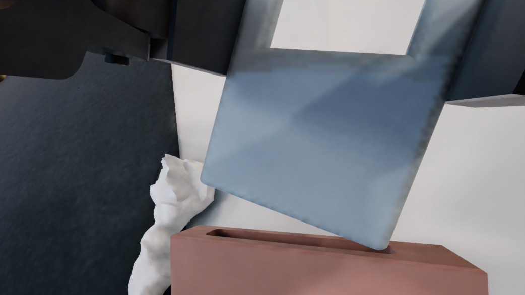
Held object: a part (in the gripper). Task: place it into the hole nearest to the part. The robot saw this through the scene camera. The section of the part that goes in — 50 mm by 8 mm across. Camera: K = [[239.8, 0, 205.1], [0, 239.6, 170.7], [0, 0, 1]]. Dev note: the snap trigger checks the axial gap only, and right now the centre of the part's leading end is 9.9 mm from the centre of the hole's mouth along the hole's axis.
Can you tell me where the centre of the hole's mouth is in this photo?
(286, 238)
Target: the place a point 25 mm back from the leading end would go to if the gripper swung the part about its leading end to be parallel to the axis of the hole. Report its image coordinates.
(274, 120)
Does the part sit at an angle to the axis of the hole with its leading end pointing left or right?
Left
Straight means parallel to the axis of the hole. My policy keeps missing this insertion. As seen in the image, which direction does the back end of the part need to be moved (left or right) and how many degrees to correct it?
Left, 18 degrees
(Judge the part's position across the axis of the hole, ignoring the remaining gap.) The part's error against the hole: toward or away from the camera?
Toward
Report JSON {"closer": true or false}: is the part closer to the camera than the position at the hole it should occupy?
{"closer": true}
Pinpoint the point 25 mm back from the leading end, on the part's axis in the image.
(305, 121)
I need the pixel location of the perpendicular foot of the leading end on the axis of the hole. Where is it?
(285, 206)
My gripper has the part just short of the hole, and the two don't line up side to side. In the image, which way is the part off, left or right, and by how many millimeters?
Left, 2 mm
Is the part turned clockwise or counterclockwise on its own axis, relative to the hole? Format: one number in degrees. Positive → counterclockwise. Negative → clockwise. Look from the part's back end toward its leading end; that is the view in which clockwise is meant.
-2
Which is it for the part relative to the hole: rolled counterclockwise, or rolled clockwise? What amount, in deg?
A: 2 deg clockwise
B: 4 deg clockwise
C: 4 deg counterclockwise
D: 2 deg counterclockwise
A
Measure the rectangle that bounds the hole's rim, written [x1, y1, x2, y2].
[203, 228, 398, 254]
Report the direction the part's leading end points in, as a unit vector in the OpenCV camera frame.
[-0.25, 0.96, 0.15]
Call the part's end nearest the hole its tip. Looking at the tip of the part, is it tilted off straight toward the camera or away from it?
Away
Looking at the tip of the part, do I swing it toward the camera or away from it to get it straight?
Toward
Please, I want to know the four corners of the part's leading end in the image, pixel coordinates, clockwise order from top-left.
(196, 182), (208, 181), (380, 245), (385, 255)
